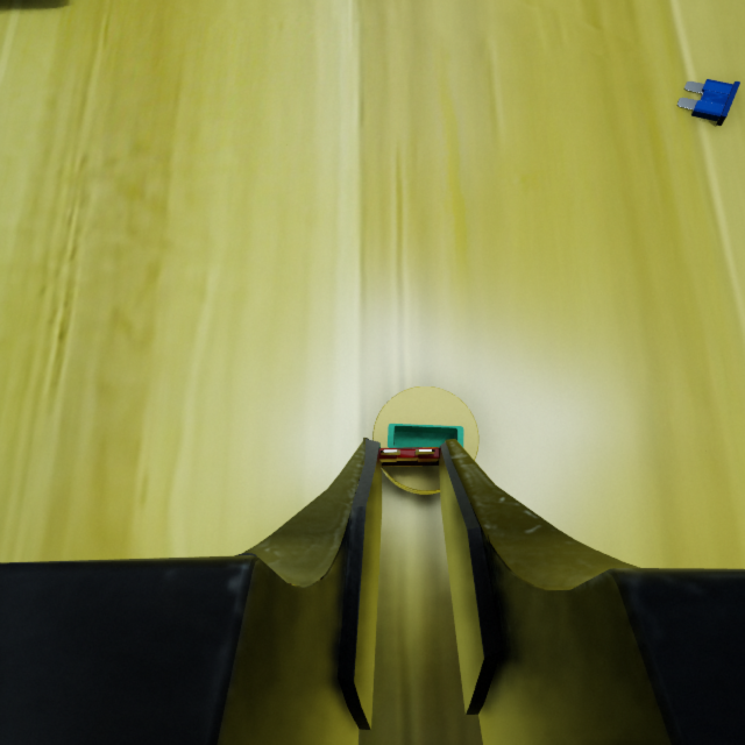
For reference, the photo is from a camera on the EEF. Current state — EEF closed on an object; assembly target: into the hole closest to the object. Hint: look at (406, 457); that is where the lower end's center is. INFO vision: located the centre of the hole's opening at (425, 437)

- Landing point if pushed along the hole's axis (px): (406, 461)
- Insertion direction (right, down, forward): [0.06, 0.27, 0.96]
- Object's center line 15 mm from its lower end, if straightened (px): (406, 450)
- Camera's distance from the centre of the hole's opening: 17.2 cm
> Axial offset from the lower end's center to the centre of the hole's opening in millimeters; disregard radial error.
Unclear when looking along the axis: probably 1 to 19 mm. A side view would settle it.
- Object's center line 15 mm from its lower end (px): (407, 452)
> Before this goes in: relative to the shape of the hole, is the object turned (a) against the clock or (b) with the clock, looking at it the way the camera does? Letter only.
a
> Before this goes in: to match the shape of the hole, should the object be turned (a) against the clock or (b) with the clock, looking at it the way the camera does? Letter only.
b
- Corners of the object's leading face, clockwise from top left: (374, 448), (438, 447), (439, 466), (374, 466)
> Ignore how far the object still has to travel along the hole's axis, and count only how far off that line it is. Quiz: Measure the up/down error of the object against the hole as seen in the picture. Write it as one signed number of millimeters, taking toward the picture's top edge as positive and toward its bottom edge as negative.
-7.9 mm
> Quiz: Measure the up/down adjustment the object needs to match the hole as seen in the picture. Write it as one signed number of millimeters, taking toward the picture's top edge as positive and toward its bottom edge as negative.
+7.9 mm
